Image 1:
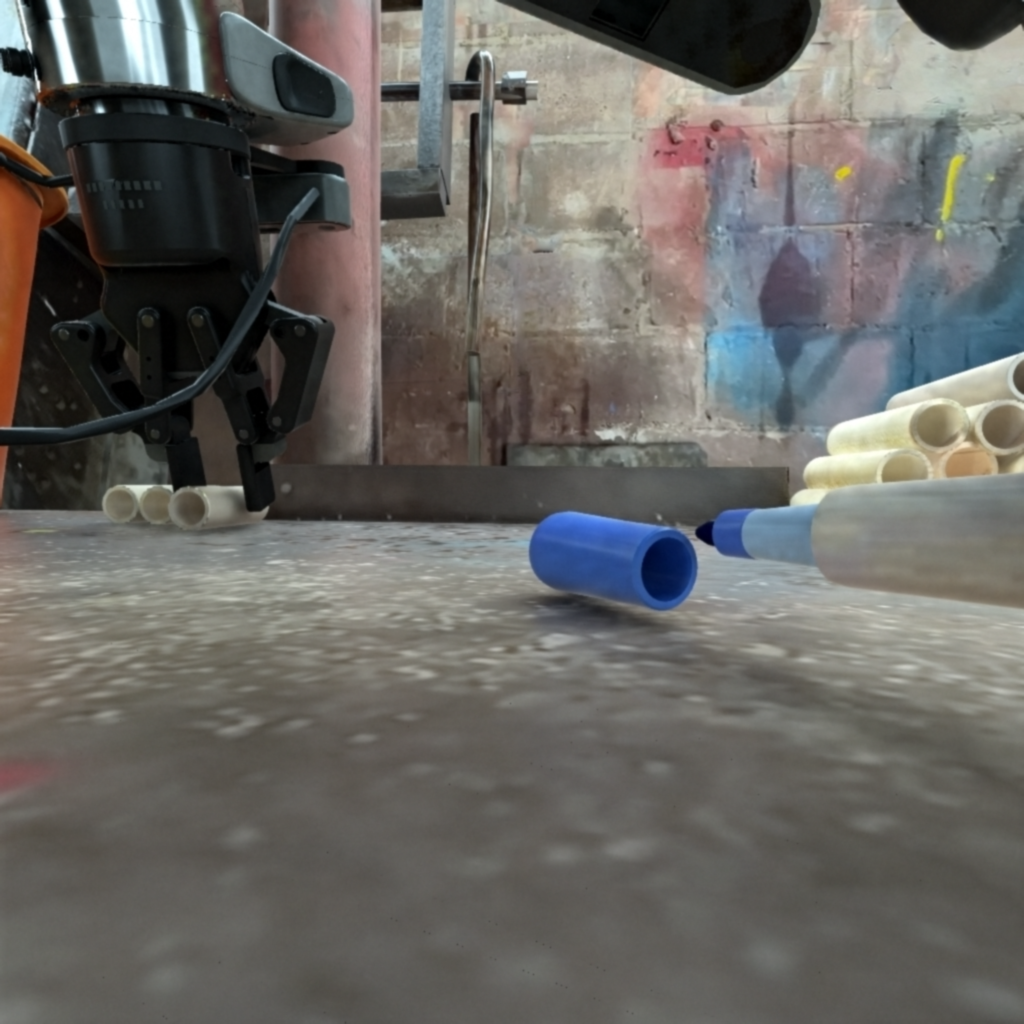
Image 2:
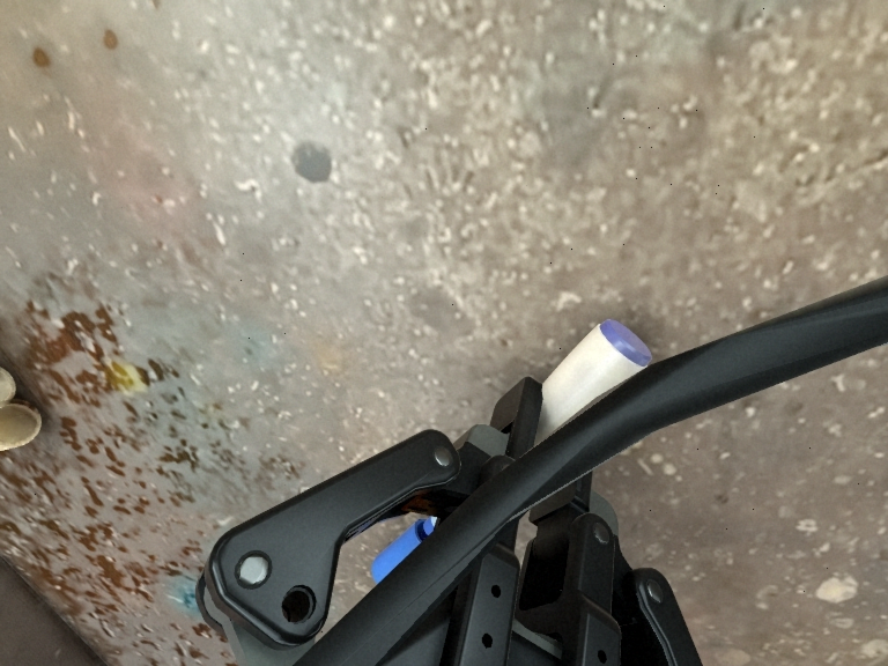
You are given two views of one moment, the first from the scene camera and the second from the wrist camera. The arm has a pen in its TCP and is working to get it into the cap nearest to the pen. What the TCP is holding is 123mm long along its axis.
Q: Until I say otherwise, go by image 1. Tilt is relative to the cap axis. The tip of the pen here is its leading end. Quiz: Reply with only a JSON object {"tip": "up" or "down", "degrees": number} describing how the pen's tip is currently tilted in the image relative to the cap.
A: {"tip": "down", "degrees": 3}
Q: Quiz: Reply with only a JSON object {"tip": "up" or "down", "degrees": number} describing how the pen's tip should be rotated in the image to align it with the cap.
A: {"tip": "up", "degrees": 3}
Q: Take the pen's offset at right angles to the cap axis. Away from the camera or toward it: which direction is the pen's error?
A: Away from the camera.
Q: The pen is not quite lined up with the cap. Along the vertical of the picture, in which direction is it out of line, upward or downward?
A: Upward
